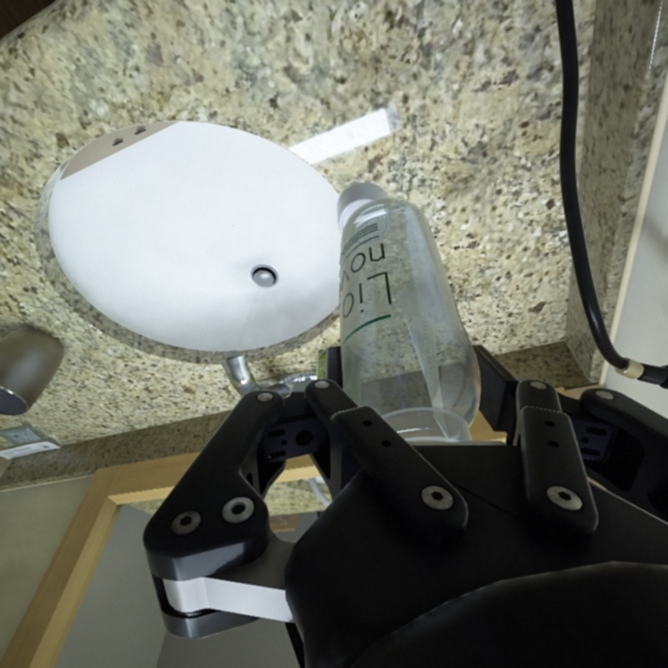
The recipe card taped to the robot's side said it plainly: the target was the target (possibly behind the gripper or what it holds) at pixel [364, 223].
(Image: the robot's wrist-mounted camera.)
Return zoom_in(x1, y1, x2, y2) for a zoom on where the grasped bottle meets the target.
zoom_in(250, 150, 480, 380)
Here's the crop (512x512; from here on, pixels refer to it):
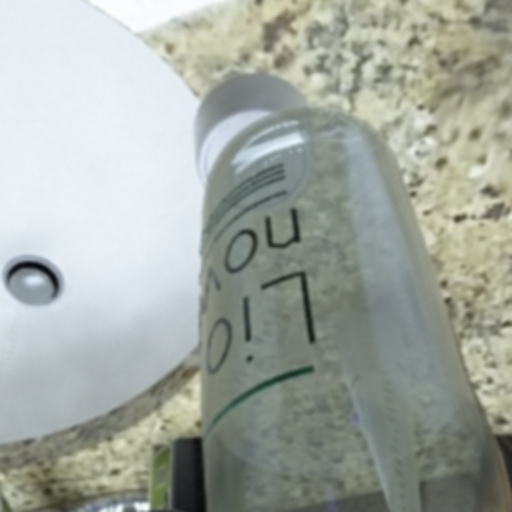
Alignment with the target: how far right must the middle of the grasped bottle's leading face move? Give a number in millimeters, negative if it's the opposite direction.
-11.9
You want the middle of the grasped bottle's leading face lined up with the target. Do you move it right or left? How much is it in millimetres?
11.9 mm left
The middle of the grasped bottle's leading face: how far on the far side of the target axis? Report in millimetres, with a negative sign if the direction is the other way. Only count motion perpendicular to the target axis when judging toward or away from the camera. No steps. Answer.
+7.7
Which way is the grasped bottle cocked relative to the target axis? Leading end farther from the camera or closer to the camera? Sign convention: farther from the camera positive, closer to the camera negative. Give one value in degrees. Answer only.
-4
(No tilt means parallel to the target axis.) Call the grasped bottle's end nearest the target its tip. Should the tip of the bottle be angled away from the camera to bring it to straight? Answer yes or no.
yes
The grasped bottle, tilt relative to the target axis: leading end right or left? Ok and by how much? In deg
1 degree left
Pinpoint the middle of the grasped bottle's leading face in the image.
(300, 193)
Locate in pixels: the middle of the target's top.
(255, 164)
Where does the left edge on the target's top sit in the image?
(198, 173)
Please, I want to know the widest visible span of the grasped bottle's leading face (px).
195
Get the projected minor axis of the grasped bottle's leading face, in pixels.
161
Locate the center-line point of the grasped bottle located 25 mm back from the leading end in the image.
(308, 247)
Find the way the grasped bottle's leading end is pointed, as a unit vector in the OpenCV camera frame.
[0.00, -0.76, 0.65]
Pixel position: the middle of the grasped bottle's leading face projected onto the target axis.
(255, 174)
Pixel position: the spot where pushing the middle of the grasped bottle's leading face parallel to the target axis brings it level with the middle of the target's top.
(298, 183)
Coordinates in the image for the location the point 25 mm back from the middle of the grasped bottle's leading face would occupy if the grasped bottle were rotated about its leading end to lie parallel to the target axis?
(307, 242)
